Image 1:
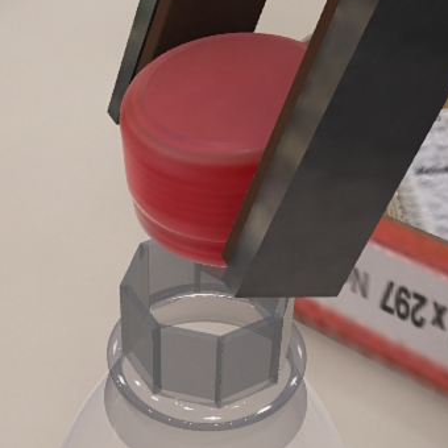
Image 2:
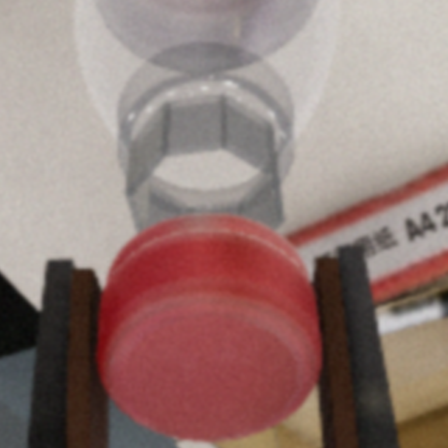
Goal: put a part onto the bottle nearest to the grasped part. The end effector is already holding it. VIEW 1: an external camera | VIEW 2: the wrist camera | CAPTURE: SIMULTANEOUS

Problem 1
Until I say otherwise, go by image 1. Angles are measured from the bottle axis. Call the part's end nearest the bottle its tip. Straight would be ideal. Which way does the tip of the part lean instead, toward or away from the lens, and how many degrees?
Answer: Away from the lens, 2°
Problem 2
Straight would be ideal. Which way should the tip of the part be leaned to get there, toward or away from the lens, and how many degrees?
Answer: Toward the lens, 2°
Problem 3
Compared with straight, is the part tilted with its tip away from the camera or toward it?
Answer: It's tilted with its tip away from the camera.
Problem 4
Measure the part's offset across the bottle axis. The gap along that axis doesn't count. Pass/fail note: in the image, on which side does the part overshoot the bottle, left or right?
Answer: Right
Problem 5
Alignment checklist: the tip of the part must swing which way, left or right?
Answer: left
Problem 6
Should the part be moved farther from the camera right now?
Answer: No
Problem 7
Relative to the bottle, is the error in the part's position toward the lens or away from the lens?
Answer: Away from the lens
